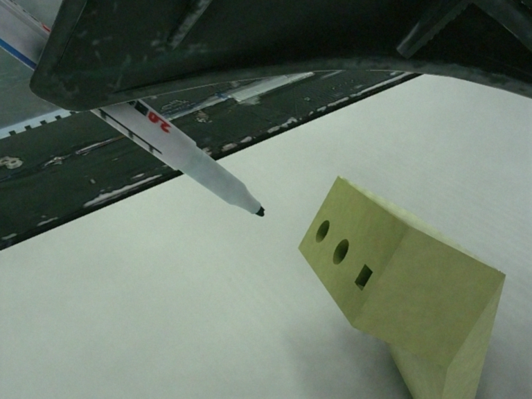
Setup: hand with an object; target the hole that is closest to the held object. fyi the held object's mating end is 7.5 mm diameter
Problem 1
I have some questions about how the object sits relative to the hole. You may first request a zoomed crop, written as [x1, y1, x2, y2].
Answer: [170, 120, 390, 340]
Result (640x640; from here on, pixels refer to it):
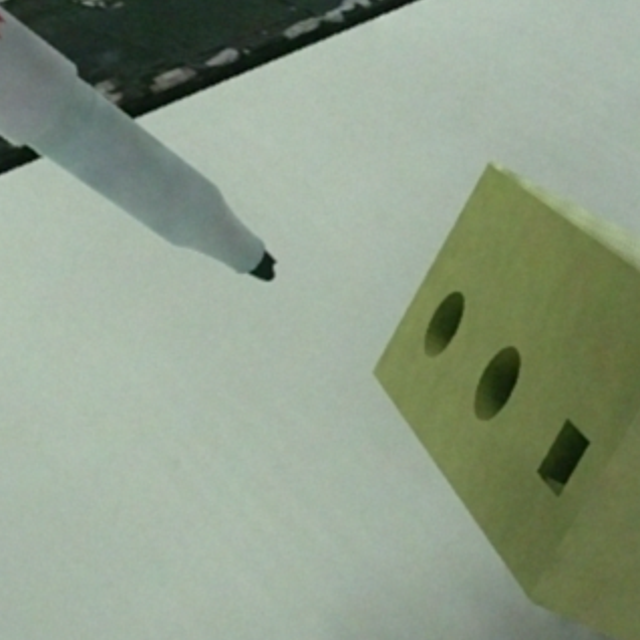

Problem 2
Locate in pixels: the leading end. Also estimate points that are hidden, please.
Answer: (275, 275)

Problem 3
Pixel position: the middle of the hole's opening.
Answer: (496, 383)

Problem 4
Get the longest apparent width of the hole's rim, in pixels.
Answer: 81 px

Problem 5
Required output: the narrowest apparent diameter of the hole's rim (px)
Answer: 35 px

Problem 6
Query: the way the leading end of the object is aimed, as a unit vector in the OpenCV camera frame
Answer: [0.69, 0.53, 0.50]

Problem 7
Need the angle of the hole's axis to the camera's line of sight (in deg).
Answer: 65 degrees

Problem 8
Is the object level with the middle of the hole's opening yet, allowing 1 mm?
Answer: No

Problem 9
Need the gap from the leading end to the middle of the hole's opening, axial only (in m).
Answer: 0.029 m

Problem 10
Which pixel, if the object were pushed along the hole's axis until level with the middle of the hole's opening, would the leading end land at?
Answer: (495, 379)

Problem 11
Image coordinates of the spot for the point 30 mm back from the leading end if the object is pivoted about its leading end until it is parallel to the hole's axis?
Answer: (27, 158)

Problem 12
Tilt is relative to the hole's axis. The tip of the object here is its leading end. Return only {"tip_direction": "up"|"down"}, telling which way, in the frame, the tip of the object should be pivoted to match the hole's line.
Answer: {"tip_direction": "up"}

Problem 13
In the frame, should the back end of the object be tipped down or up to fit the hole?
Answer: down

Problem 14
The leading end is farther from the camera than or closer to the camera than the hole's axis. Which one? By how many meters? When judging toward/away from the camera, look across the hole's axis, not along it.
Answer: Farther, 0.001 m

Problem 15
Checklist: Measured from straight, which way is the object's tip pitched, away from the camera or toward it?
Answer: The tip is pitched 14° away from the camera.

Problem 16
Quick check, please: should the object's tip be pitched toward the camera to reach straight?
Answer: Yes

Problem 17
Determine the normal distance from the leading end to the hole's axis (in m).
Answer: 0.001 m
